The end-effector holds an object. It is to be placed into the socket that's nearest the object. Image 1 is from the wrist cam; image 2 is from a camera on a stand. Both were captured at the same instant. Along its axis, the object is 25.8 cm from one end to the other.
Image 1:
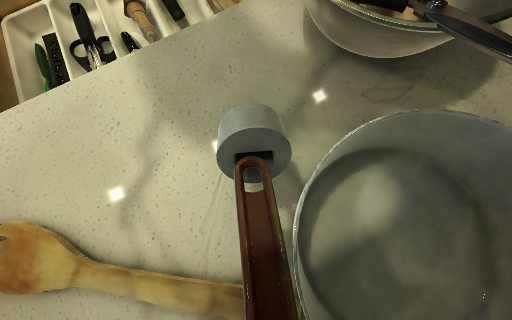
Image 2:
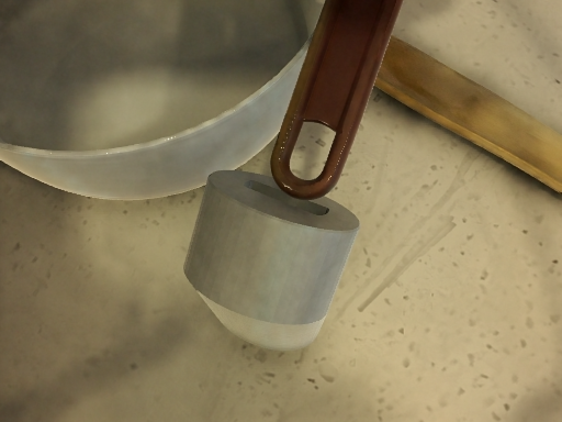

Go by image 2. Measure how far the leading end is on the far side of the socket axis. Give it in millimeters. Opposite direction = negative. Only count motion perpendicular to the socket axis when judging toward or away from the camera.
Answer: -3

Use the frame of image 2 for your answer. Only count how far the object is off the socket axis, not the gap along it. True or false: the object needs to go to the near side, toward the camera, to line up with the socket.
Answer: False

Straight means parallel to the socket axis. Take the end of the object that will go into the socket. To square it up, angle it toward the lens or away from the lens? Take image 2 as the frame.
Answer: Away from the lens

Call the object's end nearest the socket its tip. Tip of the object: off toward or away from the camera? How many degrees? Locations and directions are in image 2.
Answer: Toward, 14°

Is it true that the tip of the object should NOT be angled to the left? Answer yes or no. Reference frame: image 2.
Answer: yes

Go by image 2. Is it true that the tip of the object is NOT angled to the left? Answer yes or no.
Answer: no
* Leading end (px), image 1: (249, 157)
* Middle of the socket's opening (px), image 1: (254, 158)
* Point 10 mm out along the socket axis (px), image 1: (256, 170)
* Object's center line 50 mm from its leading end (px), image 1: (261, 246)
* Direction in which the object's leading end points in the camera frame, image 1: [-0.12, -0.83, 0.55]
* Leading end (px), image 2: (293, 198)
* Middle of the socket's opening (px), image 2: (285, 197)
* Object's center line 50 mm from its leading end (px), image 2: (354, 31)
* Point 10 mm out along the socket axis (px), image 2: (296, 165)
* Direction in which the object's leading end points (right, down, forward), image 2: [-0.34, 0.94, 0.02]
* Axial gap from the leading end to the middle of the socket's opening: 1 mm
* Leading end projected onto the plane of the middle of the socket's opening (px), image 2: (292, 202)
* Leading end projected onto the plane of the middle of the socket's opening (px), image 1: (249, 156)

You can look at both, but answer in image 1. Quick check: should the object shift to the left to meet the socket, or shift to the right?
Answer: It should shift to the right.

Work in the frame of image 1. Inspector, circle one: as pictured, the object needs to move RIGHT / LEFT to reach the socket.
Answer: Right

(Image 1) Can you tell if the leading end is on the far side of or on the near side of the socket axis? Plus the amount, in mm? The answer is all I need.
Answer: Near side, 3 mm
